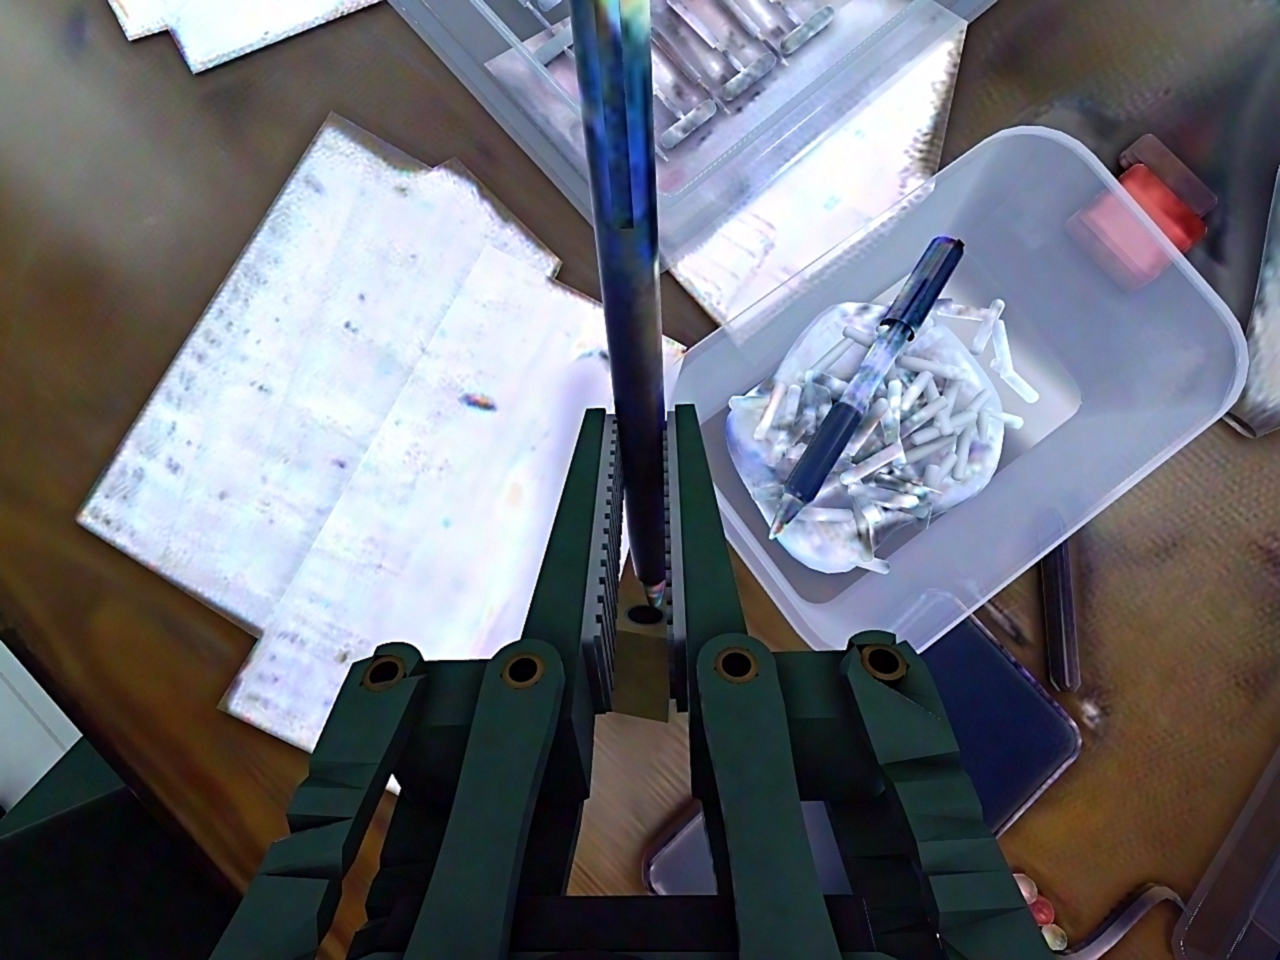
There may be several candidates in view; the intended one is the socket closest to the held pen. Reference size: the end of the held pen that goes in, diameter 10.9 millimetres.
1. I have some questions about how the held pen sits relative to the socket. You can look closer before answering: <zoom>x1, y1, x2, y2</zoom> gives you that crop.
<zoom>560, 470, 730, 640</zoom>
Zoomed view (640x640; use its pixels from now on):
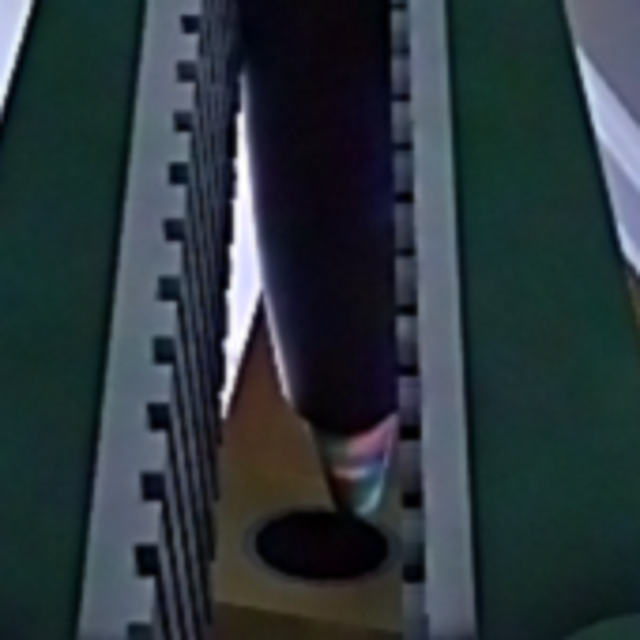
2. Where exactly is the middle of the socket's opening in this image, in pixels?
[321, 545]
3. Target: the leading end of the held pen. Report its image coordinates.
[357, 514]
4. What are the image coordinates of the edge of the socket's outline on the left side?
[253, 541]
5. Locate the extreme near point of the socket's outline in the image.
[319, 580]
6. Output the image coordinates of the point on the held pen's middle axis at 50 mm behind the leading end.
[325, 105]
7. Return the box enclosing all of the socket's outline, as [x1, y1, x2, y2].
[255, 511, 388, 580]
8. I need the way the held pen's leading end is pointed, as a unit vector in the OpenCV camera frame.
[0.06, 0.72, 0.69]
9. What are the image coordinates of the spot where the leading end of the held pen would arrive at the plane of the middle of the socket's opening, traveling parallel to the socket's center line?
[356, 528]
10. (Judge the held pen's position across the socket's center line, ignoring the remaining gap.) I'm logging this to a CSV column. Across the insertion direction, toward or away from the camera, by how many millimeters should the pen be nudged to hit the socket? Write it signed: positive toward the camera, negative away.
3
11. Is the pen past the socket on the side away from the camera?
Yes
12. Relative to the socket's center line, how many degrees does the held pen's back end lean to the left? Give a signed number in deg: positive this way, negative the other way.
+5
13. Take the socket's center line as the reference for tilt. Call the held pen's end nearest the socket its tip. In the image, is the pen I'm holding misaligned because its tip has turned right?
Yes
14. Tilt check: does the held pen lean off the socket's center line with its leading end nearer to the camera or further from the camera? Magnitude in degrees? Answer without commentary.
further, 26°
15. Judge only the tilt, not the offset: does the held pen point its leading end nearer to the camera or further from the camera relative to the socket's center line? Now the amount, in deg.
further, 26°
